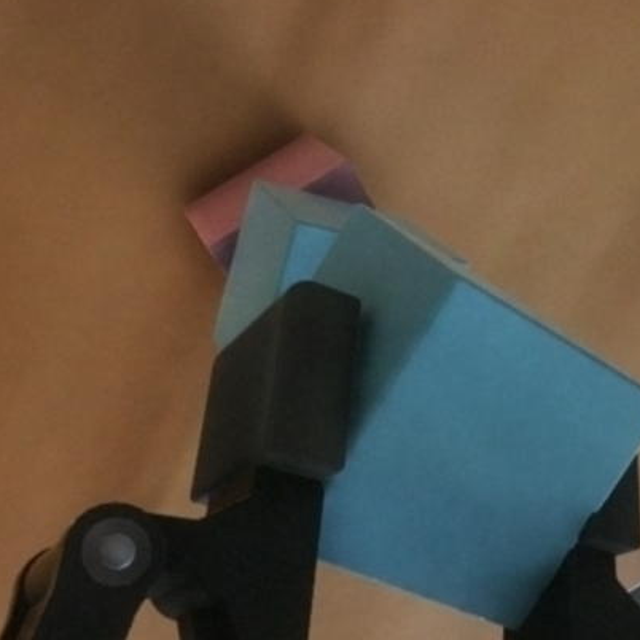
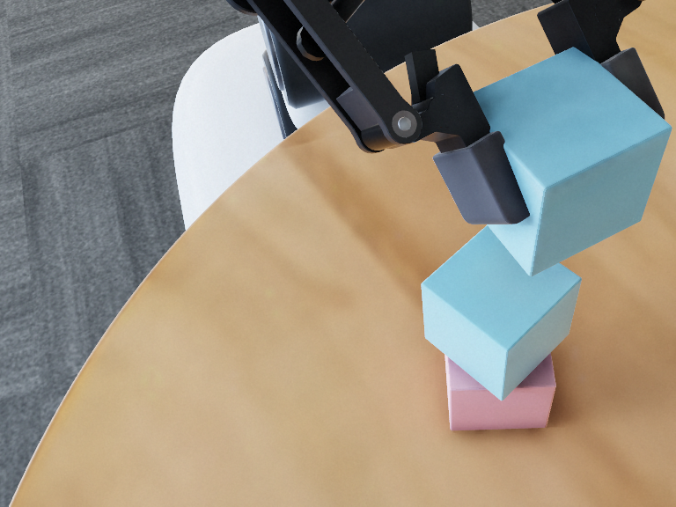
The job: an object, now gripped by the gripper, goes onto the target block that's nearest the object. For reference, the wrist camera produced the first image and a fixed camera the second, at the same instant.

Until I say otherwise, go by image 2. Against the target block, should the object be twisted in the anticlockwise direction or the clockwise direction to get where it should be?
anticlockwise
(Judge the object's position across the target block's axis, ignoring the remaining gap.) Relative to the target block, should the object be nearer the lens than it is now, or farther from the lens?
Nearer
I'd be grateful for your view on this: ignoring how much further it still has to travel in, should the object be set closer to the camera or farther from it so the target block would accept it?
closer
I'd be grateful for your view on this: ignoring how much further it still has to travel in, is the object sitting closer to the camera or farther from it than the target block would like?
farther
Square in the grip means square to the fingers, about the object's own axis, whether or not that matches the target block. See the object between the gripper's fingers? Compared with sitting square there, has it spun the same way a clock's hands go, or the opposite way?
It has spun the same way as a clock's hands, by 8.0°.
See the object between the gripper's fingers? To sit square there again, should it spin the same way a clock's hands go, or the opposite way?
It should spin the opposite way to a clock's hands, by 8.0°.
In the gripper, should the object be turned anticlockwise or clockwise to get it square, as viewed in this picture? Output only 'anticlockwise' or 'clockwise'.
anticlockwise
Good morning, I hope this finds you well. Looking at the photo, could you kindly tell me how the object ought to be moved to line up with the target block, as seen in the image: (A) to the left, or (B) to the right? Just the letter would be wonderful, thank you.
A
